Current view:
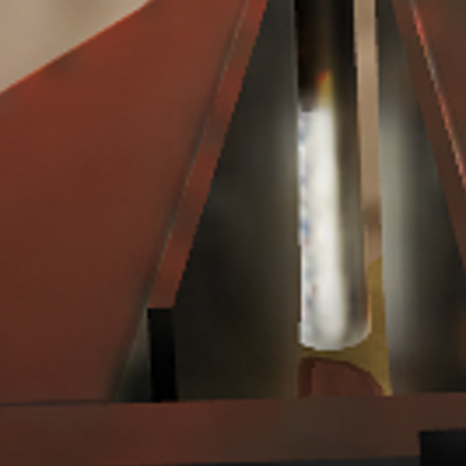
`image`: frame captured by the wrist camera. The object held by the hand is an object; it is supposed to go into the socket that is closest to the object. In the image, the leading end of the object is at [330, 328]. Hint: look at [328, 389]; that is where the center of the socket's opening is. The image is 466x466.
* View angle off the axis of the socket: 53.0°
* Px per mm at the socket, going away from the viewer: 8.8
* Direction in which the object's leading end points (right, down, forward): [0.00, 0.87, 0.49]
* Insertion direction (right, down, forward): [-0.14, 0.84, 0.52]
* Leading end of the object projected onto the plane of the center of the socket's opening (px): [328, 344]
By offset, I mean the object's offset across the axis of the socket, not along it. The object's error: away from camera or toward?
Away from the camera.
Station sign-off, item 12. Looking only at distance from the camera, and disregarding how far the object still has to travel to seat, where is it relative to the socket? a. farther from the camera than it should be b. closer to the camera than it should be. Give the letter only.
a
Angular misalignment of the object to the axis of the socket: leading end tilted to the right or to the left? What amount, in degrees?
8.2° right
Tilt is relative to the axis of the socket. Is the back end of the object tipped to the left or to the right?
left
